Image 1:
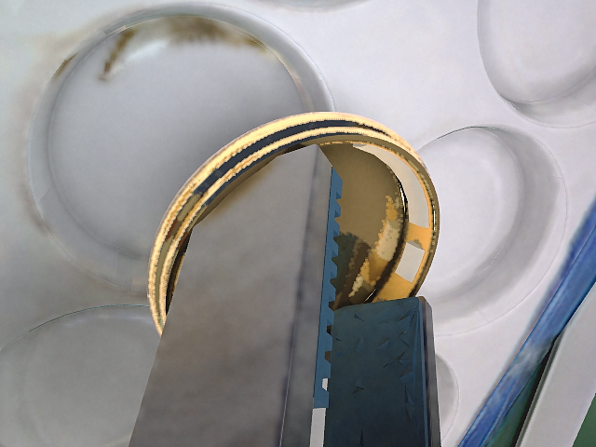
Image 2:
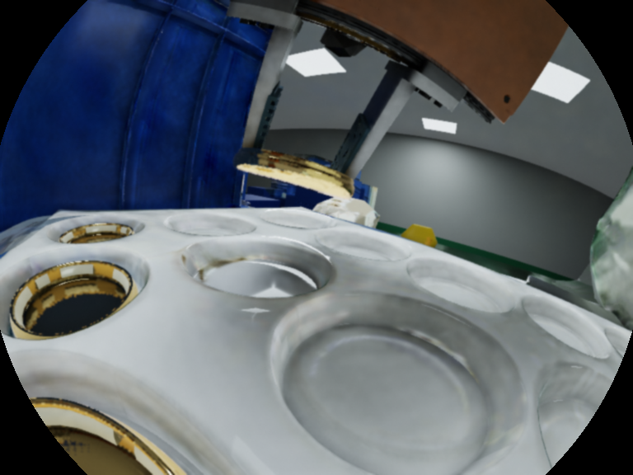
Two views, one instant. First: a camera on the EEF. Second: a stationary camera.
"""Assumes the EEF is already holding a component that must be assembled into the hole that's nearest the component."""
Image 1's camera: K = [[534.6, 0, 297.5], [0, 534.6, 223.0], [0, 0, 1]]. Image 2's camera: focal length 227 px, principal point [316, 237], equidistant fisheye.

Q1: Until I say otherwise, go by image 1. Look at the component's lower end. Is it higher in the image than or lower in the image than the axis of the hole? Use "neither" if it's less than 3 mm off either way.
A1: Lower
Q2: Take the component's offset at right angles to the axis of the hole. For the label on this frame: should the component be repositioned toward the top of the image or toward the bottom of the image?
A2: Top
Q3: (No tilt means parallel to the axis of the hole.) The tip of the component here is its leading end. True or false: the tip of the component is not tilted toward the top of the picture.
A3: False
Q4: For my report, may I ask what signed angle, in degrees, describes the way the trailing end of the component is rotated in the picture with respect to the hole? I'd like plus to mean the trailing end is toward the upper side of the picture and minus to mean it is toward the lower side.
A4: -6°
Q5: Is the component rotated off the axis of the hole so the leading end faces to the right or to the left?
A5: Left
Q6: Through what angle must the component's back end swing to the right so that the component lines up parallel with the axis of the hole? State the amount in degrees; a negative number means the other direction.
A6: -5
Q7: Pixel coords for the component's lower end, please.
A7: [294, 250]
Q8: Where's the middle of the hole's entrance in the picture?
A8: [199, 166]
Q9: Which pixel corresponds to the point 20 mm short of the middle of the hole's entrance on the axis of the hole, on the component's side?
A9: [215, 193]
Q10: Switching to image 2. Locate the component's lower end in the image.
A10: [291, 184]
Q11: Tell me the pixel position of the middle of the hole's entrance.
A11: [258, 257]
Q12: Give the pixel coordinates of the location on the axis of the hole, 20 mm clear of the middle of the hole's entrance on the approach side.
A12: [262, 221]
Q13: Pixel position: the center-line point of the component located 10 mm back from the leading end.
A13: [296, 166]
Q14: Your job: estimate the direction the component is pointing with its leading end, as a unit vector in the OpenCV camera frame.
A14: [-0.28, 0.94, 0.18]
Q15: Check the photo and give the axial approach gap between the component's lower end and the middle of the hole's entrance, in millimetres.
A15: 40.9 mm
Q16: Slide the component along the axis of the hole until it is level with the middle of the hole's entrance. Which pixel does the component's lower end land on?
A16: [281, 255]
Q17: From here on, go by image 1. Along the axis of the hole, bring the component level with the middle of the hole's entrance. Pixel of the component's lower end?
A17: [245, 184]
